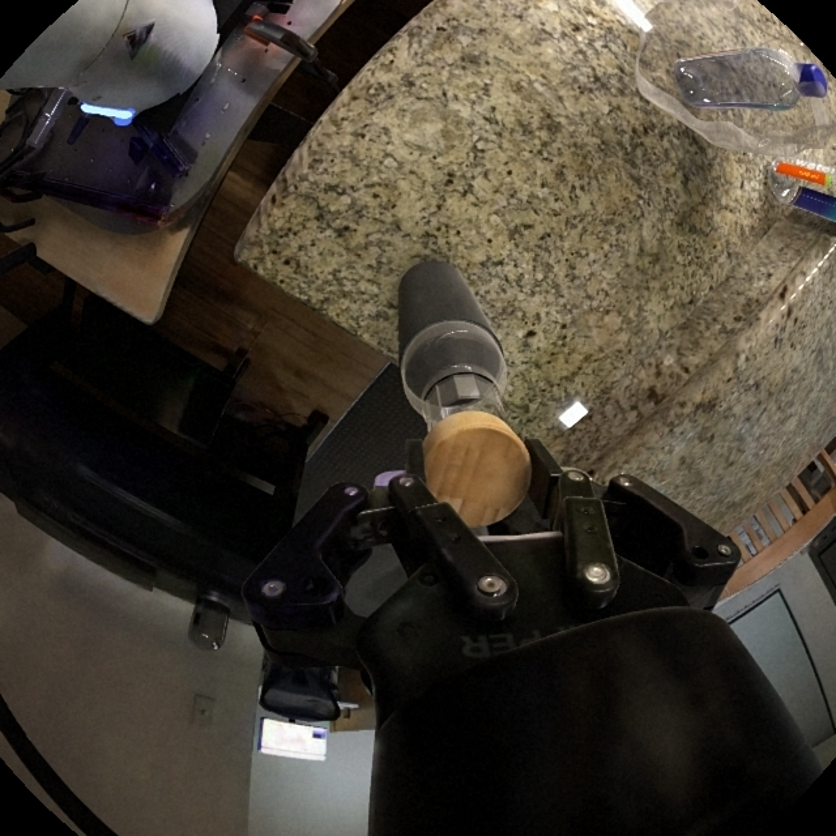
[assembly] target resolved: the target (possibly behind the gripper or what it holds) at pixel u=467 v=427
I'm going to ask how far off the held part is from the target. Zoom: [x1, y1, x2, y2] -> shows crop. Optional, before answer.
[370, 350, 580, 560]
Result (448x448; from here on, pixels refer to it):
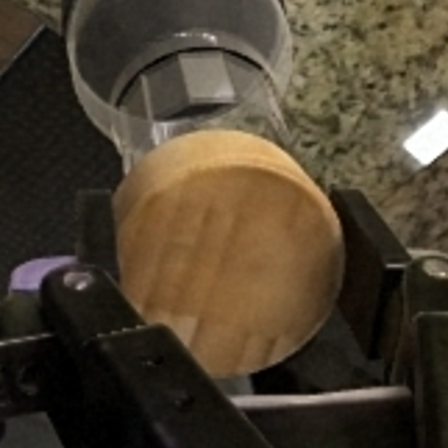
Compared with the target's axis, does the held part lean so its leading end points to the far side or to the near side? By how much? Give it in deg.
Far side, 22°
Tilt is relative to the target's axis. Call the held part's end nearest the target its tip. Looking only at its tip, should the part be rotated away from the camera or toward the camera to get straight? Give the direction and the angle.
Toward the camera, 22°
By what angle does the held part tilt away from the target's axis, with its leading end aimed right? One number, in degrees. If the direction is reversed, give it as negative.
-4
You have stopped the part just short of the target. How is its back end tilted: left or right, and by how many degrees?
Right, 4°
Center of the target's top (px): (209, 165)
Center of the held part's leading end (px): (213, 234)
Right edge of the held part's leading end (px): (316, 205)
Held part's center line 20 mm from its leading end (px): (228, 270)
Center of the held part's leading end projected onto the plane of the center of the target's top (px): (198, 167)
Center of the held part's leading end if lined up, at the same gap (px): (225, 231)
